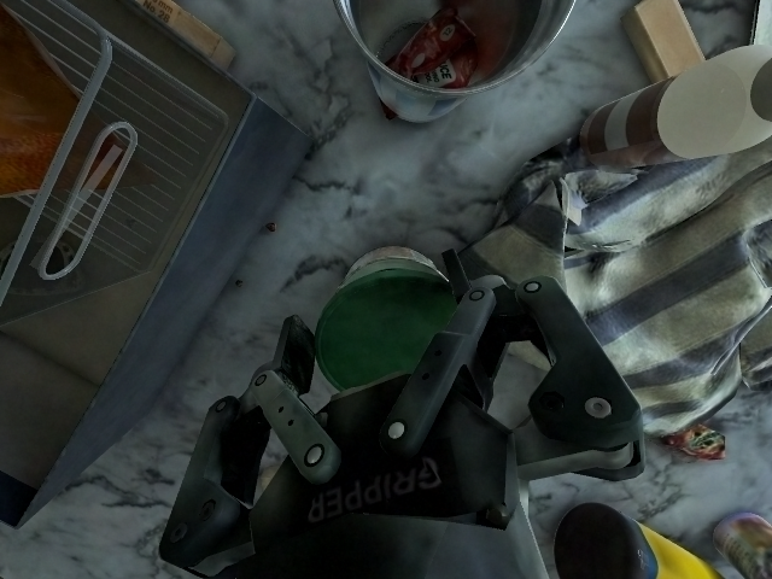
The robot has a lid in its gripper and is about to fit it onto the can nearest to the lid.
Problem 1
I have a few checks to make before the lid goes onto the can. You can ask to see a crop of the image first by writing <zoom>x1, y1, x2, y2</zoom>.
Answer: <zoom>230, 200, 530, 500</zoom>
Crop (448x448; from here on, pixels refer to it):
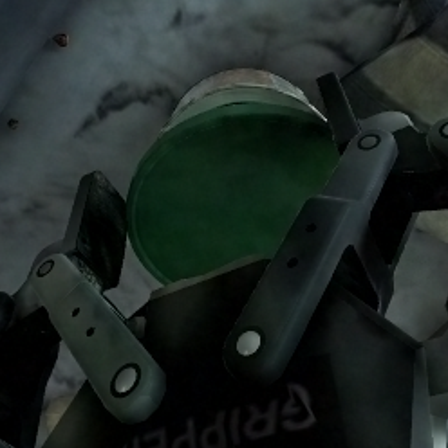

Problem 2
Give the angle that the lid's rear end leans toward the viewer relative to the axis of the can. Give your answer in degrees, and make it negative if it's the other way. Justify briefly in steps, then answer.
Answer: Leading end at [252, 212]
10 mm back along its center line: [253, 229]
If it were straight, that would be at [253, 222]
The difference has a component of 7.6 px away from the viewer
At about 2.62 px/mm, that's 7.6 / 2.62 = 2.9 mm
Its rear end leans asin(2.9 / 10) = 17° that way, so its leading end points toward the viewer
So: -17

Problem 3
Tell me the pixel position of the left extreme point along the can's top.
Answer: [146, 193]

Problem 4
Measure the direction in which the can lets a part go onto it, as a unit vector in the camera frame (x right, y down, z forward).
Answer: [0.00, -0.23, 0.97]

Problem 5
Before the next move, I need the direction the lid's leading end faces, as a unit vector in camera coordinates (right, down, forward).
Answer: [-0.02, -0.51, 0.86]

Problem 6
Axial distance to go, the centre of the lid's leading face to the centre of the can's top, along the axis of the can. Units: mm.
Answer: 29.5 mm

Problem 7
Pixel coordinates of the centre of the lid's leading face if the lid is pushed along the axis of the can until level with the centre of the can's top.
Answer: [249, 185]

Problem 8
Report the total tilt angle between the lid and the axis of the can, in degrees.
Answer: 17 deg
